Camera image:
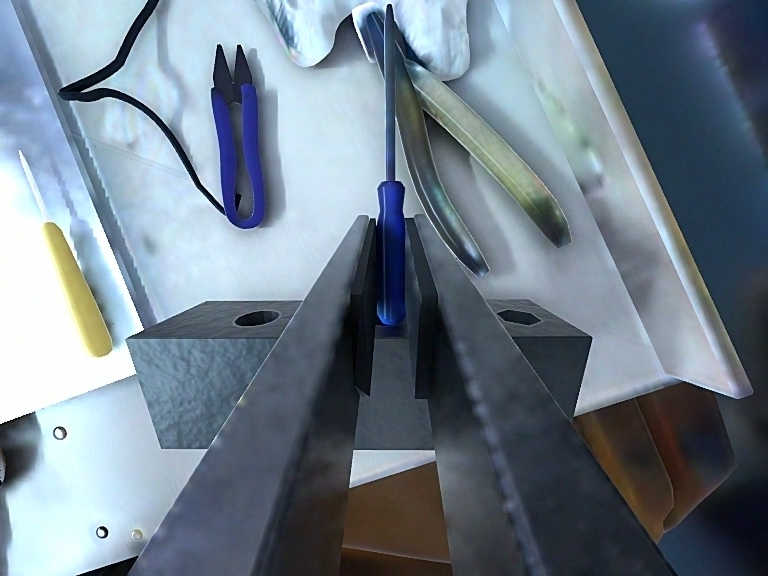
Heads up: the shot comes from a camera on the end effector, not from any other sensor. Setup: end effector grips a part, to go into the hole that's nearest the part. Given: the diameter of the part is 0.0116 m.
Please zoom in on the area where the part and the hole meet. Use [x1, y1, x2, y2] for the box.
[300, 210, 490, 400]
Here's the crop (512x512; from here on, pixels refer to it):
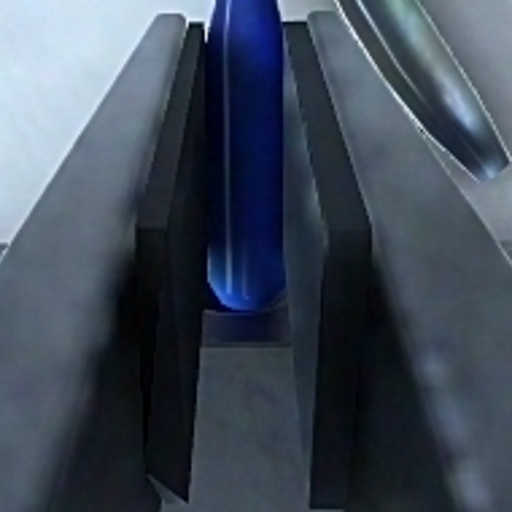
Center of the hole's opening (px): (234, 289)
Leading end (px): (248, 299)
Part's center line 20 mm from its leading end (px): (247, 163)
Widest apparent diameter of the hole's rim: 110 px
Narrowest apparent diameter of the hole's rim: 42 px
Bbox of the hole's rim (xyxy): [179, 269, 289, 312]
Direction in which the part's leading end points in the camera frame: [0.01, 0.96, 0.29]
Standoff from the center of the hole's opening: 1 mm
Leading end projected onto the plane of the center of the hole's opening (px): (248, 303)
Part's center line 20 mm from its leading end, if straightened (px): (248, 163)
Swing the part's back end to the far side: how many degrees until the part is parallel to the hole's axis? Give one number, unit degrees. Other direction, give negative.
0.6
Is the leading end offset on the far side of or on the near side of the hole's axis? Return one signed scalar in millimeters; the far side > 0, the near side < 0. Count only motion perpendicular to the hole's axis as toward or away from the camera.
-5
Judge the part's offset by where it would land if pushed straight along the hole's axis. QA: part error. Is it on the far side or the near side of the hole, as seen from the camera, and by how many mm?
Near side, 5 mm
